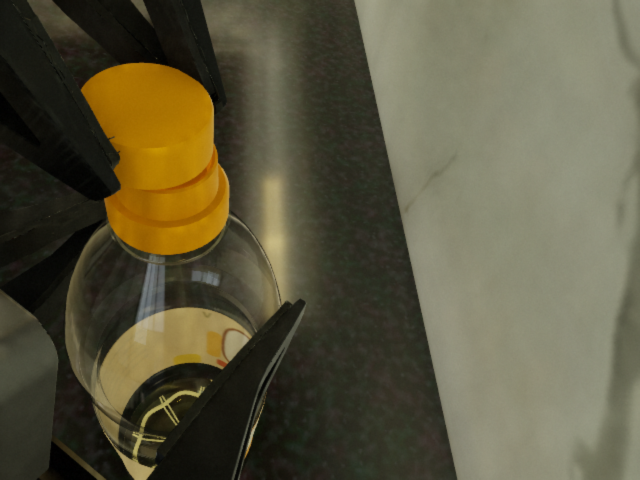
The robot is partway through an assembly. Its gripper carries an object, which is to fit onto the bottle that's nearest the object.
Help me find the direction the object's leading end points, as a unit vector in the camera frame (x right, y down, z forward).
[-0.20, 0.57, 0.80]
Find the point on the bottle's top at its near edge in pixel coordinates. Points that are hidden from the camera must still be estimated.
(169, 193)
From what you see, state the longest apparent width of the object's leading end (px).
129 px
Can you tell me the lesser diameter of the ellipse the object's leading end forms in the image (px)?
87 px
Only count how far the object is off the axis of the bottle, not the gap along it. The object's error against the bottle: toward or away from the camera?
Away
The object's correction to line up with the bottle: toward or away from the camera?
Toward
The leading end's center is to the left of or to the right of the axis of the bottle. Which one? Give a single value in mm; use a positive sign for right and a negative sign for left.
-3.0
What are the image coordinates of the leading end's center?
(150, 143)
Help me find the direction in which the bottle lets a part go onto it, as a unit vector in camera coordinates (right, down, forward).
[-0.19, 0.58, 0.79]
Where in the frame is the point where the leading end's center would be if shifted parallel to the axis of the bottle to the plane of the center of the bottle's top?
(151, 148)
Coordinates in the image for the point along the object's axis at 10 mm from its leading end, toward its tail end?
(147, 111)
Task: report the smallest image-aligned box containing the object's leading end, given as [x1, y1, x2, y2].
[84, 103, 213, 190]
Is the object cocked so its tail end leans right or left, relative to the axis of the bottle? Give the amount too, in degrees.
right, 1 deg
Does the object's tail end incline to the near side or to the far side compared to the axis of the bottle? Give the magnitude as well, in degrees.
near side, 1 deg
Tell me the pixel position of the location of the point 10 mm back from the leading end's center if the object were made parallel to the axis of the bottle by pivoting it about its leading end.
(147, 110)
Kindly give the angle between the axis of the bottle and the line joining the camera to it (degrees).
45 deg
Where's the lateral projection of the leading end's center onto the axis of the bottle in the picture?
(164, 148)
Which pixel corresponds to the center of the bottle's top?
(165, 153)
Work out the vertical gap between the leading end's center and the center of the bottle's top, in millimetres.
1.6 mm
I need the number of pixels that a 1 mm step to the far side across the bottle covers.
3.0
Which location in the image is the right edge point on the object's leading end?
(212, 142)
